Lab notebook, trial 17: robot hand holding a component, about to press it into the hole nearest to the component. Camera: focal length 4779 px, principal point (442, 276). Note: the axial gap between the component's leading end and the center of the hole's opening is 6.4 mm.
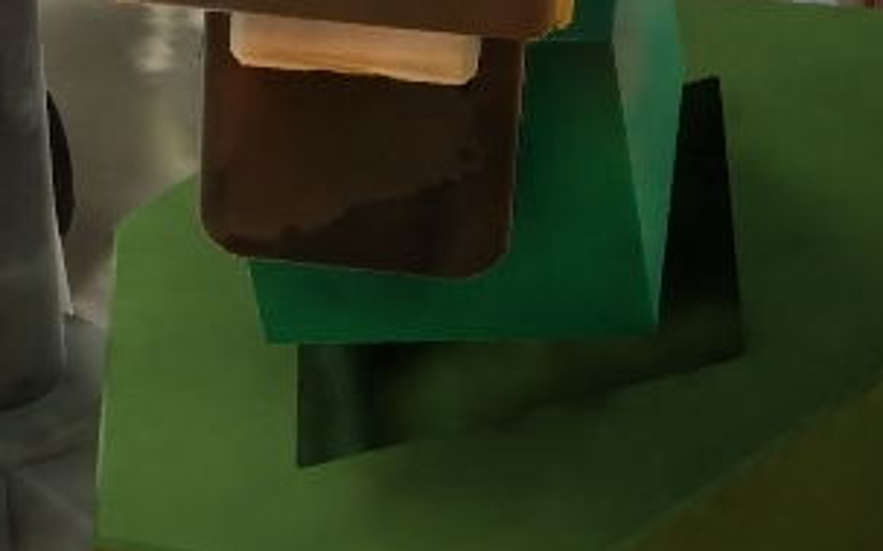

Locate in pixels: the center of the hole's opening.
(513, 266)
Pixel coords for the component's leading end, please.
(479, 206)
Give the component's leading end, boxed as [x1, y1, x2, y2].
[264, 71, 685, 347]
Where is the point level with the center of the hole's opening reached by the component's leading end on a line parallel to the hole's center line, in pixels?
(505, 269)
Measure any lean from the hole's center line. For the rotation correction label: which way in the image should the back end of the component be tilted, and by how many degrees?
Left, 9°
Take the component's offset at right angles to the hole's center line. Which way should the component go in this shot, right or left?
It should go right.
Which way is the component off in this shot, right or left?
It's off to the left.
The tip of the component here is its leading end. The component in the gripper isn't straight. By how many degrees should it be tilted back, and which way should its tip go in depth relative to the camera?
7°, tip toward the camera
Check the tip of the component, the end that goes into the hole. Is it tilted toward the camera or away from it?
Away from it
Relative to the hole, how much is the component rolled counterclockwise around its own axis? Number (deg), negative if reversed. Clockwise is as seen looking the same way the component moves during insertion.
-8
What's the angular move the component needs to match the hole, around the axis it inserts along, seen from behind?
8 degrees counterclockwise
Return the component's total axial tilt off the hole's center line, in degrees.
11
